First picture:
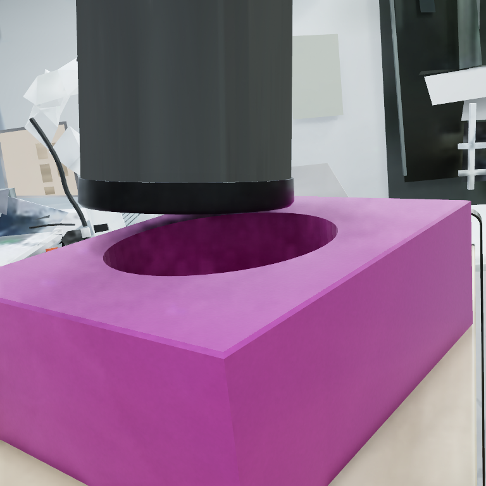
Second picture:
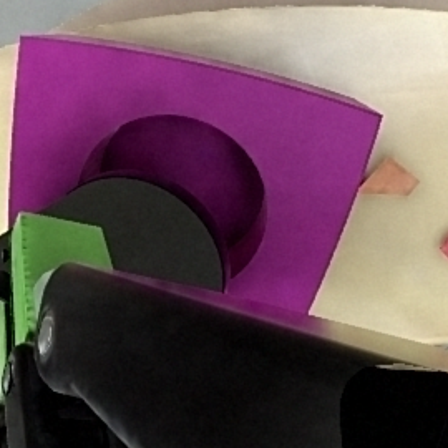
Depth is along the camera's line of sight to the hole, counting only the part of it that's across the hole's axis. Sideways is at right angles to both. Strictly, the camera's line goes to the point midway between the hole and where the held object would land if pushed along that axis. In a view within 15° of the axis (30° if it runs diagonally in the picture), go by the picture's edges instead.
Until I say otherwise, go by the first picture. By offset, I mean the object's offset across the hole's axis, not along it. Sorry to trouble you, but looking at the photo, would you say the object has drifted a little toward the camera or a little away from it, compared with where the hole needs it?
away
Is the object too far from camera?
Yes
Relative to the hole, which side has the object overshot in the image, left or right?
Left
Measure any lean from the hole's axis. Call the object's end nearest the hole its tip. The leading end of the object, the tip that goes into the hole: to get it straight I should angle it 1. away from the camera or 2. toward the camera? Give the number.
1
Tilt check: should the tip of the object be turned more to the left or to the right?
right
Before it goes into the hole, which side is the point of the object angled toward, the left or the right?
It's angled toward the left.
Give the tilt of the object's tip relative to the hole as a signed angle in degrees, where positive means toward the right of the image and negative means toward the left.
-7°
